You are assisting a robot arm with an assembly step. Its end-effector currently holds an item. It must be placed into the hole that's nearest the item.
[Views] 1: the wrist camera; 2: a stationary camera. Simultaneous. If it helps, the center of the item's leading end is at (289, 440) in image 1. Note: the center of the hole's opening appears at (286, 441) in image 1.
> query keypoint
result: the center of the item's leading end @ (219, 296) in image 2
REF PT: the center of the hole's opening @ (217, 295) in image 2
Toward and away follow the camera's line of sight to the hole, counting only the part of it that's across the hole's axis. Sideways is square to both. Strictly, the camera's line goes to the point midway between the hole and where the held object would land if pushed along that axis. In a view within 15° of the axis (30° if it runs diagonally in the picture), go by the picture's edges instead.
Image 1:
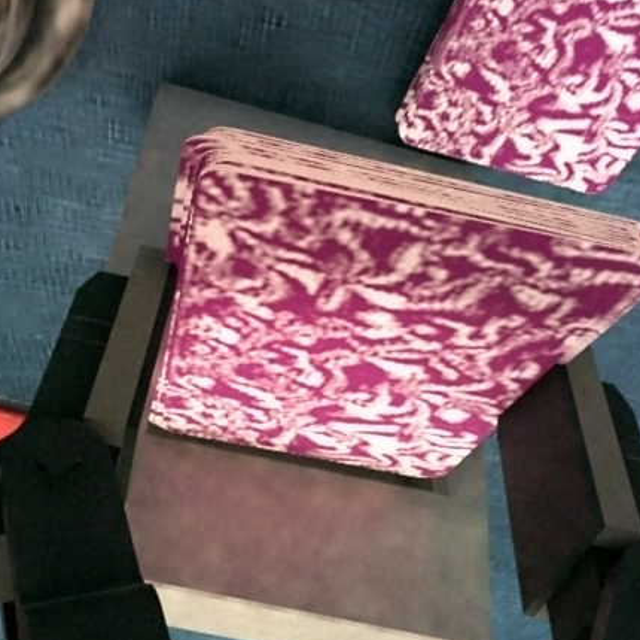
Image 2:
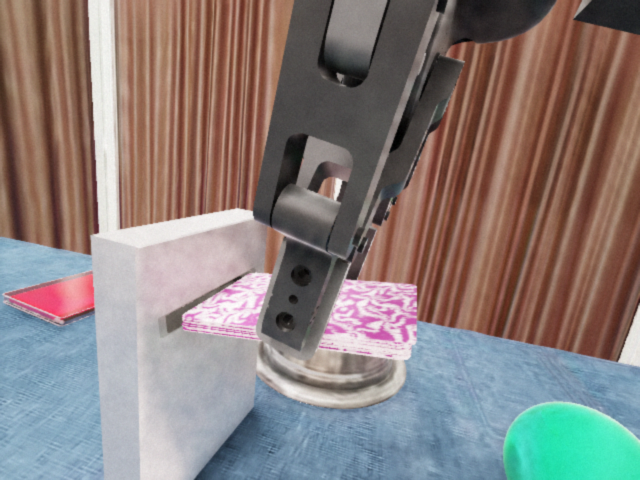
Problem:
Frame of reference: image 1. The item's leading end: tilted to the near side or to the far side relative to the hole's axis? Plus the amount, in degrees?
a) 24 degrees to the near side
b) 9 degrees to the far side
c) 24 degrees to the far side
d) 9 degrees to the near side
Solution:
b

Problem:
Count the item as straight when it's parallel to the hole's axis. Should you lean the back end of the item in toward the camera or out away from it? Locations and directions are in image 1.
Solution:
away
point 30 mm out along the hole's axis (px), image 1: (330, 367)
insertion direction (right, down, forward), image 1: [-0.26, 0.57, 0.78]
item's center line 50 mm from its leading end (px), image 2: (320, 306)
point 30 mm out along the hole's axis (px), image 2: (273, 312)
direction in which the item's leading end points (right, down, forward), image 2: [-0.96, -0.04, 0.29]
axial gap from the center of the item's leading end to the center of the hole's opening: 1.6 mm
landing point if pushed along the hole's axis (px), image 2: (217, 295)
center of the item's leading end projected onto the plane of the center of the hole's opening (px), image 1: (287, 444)
